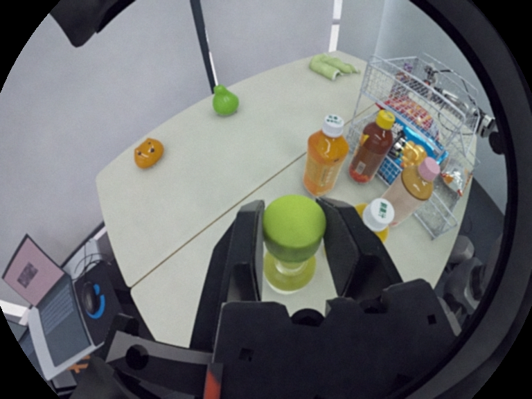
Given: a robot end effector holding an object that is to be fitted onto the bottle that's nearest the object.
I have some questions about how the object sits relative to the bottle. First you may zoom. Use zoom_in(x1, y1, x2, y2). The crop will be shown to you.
zoom_in(250, 180, 360, 290)
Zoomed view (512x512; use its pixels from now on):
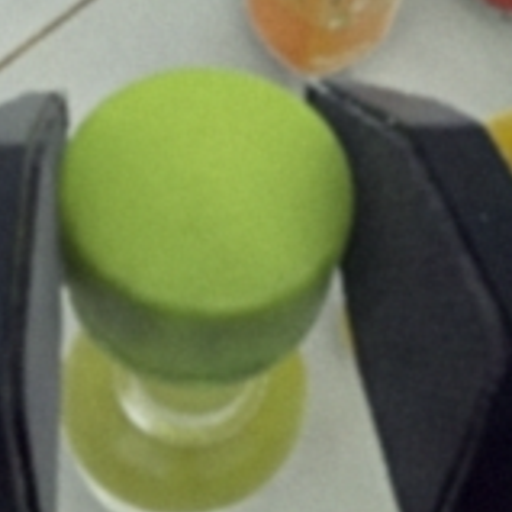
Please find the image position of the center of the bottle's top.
(195, 352)
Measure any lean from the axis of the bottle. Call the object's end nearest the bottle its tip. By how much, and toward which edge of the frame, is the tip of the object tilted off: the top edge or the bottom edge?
11° toward the bottom edge
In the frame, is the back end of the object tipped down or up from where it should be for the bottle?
up
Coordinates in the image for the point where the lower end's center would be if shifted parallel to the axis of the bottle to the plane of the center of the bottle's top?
(173, 383)
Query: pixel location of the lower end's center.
(196, 267)
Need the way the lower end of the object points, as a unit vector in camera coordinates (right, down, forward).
[0.06, 0.63, 0.77]
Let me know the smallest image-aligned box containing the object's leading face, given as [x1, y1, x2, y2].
[64, 160, 326, 389]
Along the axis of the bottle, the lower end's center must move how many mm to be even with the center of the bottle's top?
Unclear when looking along the axis: probably 57 to 75 mm. A look from the side would help.
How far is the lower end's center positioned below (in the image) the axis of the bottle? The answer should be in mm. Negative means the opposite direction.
+5.8
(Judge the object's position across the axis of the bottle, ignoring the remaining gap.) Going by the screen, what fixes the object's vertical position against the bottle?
Bring it higher
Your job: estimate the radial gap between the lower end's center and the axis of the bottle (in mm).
7.2
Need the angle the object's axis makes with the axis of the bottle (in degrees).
11
